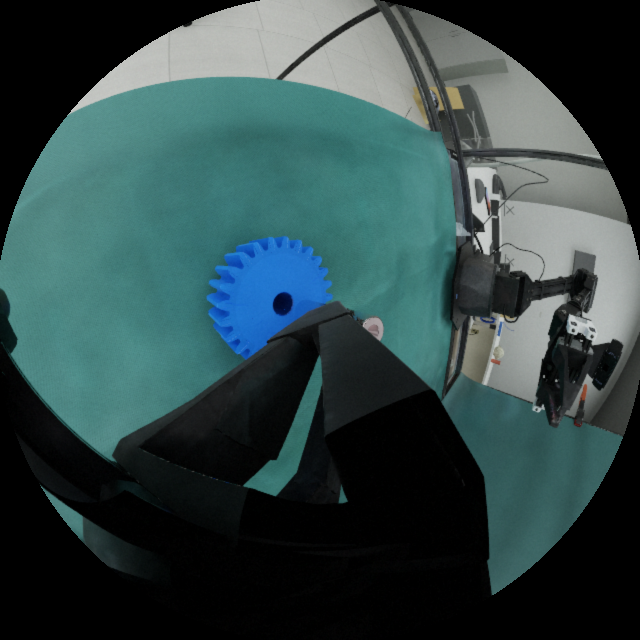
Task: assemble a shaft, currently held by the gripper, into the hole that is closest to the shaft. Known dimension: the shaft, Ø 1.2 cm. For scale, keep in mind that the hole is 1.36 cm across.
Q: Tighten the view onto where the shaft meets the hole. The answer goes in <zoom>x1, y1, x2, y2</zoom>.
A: <zoom>240, 250, 340, 350</zoom>
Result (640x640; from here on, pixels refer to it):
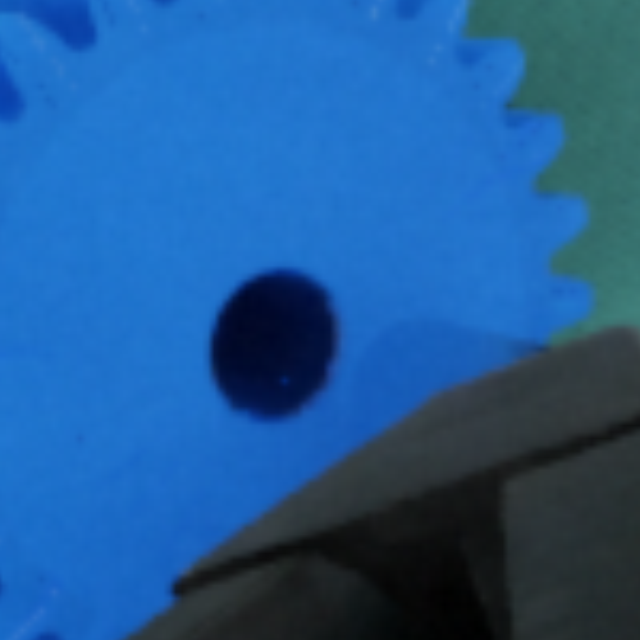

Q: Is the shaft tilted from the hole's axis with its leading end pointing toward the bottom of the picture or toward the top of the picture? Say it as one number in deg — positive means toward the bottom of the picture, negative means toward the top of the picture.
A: 0

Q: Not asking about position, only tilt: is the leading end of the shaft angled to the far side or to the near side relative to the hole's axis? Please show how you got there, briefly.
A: Leading end at [413, 389]
10 mm back along its center line: [475, 409]
If it were straight, that would be at [489, 414]
The difference has a component of 14.5 px to the near side
At about 9.87 px/mm, that's 14.5 / 9.87 = 1.5 mm
Its tail end leans asin(1.5 / 10) = 9° that way, so its leading end points to the far side
=> Far side
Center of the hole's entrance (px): [278, 346]
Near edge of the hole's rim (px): [218, 326]
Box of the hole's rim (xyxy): [214, 275, 338, 416]
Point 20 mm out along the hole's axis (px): [400, 387]
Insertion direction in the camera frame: [-0.64, -0.23, 0.74]
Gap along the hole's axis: 21.8 mm
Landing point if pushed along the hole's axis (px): [278, 344]
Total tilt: 8°
